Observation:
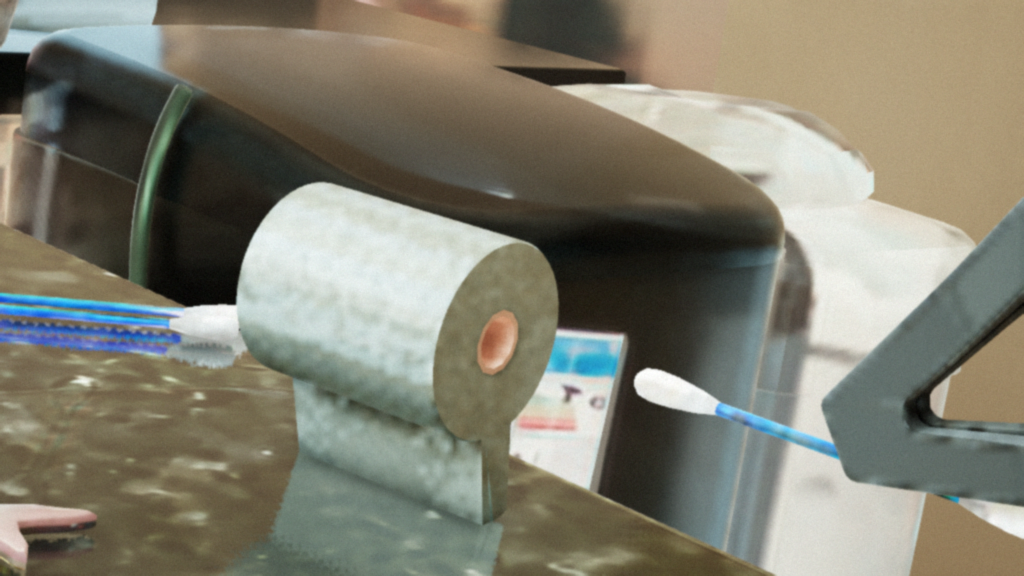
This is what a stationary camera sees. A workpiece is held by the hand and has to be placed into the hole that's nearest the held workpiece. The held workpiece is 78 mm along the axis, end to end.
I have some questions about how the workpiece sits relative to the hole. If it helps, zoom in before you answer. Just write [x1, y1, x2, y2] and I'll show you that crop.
[370, 150, 740, 520]
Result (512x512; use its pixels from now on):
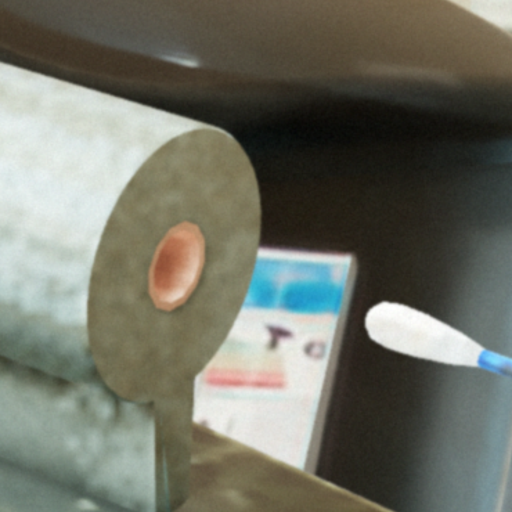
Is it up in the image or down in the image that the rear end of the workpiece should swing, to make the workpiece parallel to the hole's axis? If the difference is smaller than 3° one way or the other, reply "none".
none
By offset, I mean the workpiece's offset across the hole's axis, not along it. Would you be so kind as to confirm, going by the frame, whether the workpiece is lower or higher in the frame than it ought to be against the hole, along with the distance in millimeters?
Higher, 1.7 mm
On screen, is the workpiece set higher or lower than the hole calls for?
higher
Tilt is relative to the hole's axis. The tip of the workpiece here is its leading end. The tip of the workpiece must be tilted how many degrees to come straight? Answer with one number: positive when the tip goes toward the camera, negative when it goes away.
-4°
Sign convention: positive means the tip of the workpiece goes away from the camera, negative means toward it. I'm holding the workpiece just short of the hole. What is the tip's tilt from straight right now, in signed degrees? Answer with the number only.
-4
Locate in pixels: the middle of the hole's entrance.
(177, 266)
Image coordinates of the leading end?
(368, 316)
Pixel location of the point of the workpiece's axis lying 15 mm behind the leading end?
(471, 354)
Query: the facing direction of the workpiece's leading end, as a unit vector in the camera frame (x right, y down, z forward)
[-0.82, -0.29, 0.49]
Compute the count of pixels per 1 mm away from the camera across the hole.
4.2
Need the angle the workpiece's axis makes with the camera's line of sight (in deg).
65°
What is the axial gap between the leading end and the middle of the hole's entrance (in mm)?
29.7 mm
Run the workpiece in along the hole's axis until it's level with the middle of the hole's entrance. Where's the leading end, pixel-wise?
(183, 254)
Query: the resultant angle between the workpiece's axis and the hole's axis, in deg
4°
